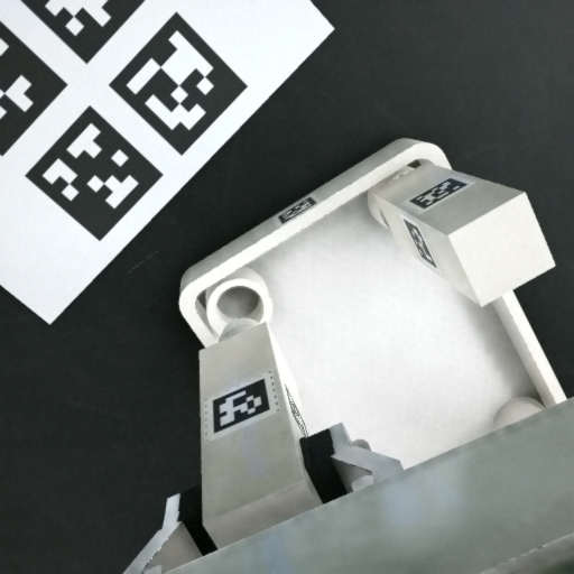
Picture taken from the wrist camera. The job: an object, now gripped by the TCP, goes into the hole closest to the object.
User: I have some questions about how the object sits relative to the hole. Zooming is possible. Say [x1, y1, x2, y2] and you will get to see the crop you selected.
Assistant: [130, 220, 340, 430]
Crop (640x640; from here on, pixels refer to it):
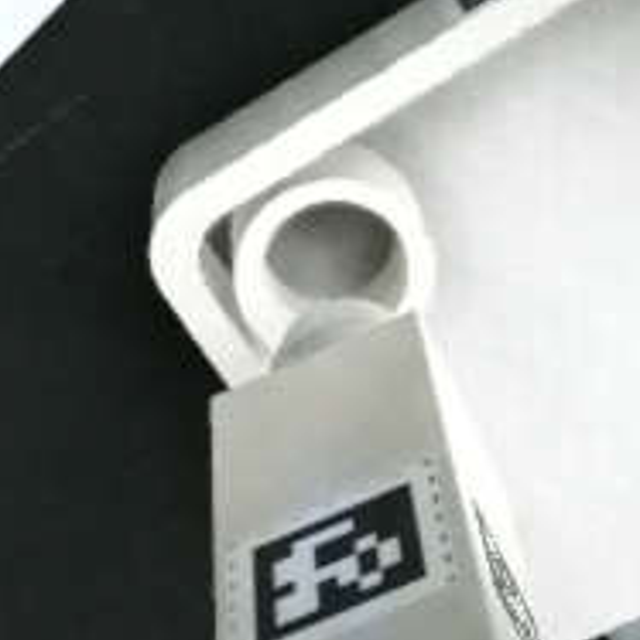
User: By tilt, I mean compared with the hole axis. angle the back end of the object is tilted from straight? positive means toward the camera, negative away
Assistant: -6°
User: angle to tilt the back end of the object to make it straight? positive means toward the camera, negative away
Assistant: +6°
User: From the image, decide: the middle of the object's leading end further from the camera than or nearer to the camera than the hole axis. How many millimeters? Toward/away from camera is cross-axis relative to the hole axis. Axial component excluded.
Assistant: further, 2.6 mm
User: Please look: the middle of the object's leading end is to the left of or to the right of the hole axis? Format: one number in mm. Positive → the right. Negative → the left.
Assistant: -0.8
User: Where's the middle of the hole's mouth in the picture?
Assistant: (334, 272)
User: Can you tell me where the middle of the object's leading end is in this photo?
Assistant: (345, 356)
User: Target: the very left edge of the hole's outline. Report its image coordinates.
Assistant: (260, 287)
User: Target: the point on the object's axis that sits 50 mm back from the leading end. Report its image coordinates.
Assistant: (373, 534)
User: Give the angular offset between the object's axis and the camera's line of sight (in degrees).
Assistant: 27 degrees
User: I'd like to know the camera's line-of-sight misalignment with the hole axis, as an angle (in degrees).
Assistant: 19 degrees
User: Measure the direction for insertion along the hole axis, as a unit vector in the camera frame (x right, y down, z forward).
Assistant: [-0.13, -0.28, 0.95]
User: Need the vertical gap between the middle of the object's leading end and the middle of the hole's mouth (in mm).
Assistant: 31.5 mm
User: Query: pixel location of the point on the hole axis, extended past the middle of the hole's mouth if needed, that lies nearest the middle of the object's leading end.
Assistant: (347, 339)
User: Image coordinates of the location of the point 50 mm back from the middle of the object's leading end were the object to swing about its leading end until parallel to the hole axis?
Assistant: (372, 499)
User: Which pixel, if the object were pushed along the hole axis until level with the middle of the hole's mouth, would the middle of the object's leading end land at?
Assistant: (332, 288)
